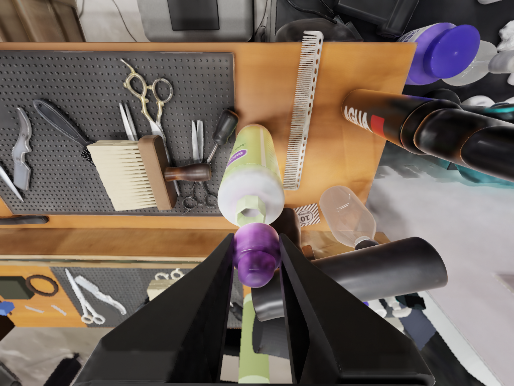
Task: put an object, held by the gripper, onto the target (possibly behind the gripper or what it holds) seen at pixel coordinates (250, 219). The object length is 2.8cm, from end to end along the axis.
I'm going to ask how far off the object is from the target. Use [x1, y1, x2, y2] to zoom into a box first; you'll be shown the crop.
[200, 170, 320, 290]
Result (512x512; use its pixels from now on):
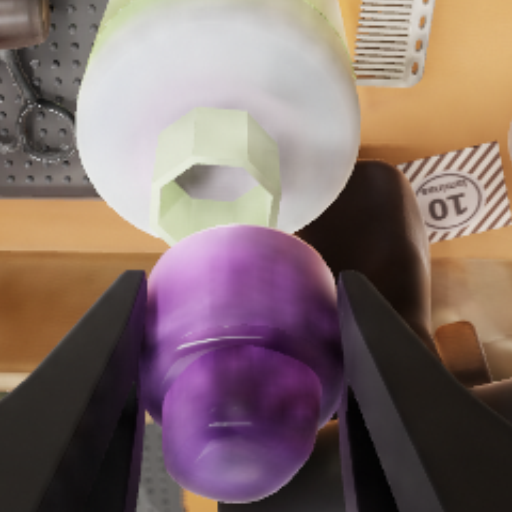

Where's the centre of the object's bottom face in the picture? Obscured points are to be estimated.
[240, 291]

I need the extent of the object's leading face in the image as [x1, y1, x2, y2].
[146, 219, 334, 354]

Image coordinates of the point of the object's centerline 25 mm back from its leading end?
[242, 444]

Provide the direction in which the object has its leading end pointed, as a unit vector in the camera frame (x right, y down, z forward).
[-0.01, -0.55, 0.83]

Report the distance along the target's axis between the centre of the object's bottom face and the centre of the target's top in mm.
16.7 mm

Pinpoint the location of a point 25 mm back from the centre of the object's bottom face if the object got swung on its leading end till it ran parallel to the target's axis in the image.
[239, 436]

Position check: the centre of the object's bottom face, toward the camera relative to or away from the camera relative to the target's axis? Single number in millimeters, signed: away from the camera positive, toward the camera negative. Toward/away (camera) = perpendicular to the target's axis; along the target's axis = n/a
+1.5

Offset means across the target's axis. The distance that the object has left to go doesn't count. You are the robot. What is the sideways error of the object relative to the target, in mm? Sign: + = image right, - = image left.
+4.5 mm

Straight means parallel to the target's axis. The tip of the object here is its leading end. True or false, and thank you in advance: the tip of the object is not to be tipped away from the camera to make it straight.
False

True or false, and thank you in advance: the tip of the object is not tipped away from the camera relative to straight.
True
